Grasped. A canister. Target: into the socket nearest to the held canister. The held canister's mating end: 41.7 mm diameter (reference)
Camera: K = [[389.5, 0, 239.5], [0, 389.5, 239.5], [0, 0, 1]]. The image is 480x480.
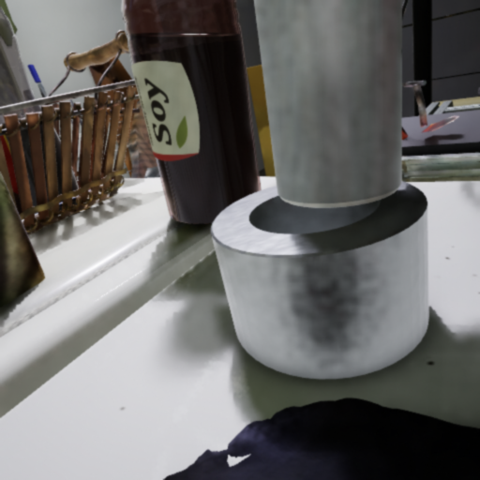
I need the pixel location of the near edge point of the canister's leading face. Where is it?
[342, 209]
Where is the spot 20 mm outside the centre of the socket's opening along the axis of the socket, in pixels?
[304, 151]
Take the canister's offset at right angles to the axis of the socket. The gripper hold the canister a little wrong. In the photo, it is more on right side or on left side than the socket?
Right side
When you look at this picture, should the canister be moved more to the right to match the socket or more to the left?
left
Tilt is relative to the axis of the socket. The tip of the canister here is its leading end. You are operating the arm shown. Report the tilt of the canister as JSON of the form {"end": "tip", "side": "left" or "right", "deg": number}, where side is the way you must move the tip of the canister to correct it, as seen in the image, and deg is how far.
{"end": "tip", "side": "right", "deg": 2}
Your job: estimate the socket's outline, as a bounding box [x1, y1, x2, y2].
[249, 185, 379, 234]
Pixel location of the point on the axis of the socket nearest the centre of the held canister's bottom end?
[310, 197]
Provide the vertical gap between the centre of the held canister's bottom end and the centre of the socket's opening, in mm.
3.6 mm
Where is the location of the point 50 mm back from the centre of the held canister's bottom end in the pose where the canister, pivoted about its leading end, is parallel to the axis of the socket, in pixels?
[321, 34]
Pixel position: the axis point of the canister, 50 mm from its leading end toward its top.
[326, 33]
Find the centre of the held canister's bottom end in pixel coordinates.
[338, 191]
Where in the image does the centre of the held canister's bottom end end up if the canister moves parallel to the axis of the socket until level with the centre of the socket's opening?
[339, 201]
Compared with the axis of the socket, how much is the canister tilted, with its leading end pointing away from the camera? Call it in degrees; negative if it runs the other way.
-3
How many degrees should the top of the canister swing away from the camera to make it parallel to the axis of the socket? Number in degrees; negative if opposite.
-3
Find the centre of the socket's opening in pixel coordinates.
[311, 206]
